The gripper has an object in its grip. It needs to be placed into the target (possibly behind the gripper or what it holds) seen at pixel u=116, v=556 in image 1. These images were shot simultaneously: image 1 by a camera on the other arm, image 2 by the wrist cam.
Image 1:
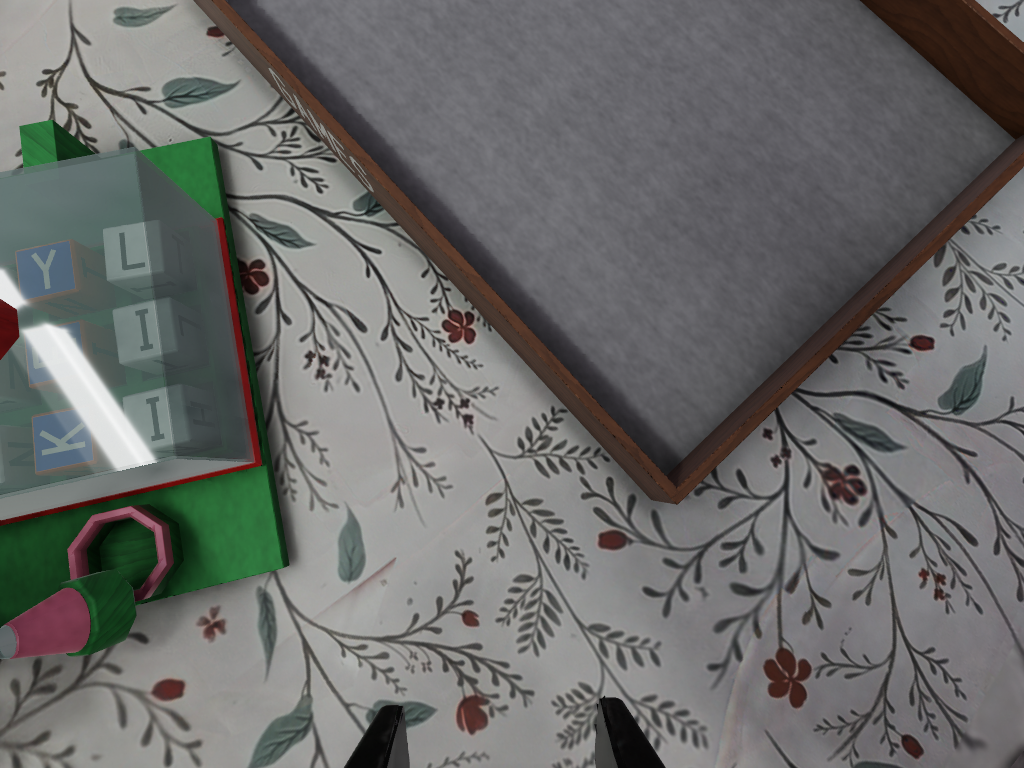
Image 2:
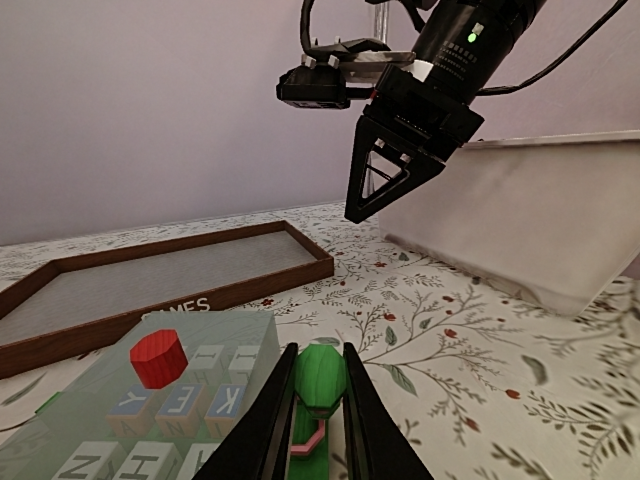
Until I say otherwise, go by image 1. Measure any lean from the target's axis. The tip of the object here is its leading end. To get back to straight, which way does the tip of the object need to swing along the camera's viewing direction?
Away from the camera

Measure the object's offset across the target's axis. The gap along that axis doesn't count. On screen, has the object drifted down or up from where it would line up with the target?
Down

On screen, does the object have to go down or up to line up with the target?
Up

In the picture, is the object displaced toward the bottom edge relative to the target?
Yes

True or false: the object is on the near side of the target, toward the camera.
True
